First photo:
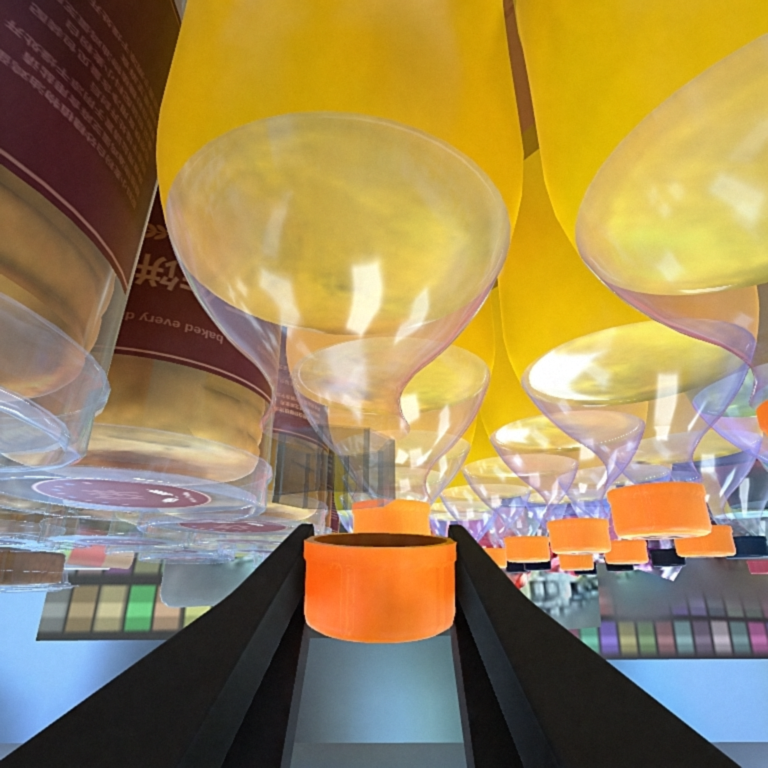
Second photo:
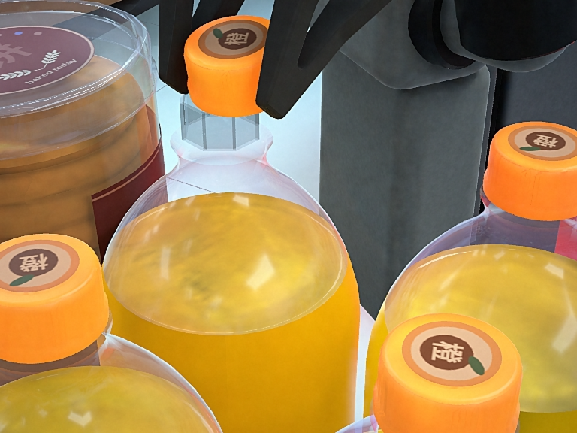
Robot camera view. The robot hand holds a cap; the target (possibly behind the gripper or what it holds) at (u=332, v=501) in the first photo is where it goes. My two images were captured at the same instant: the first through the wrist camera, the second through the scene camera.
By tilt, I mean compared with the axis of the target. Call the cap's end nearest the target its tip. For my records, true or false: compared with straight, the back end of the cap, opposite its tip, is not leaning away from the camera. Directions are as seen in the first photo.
False

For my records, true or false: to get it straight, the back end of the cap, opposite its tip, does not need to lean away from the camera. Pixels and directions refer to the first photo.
True

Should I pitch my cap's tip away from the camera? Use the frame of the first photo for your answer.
Yes.

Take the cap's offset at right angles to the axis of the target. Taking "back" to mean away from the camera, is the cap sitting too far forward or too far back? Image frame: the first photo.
too far back

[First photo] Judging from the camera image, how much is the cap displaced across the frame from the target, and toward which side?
10.1 mm toward the right
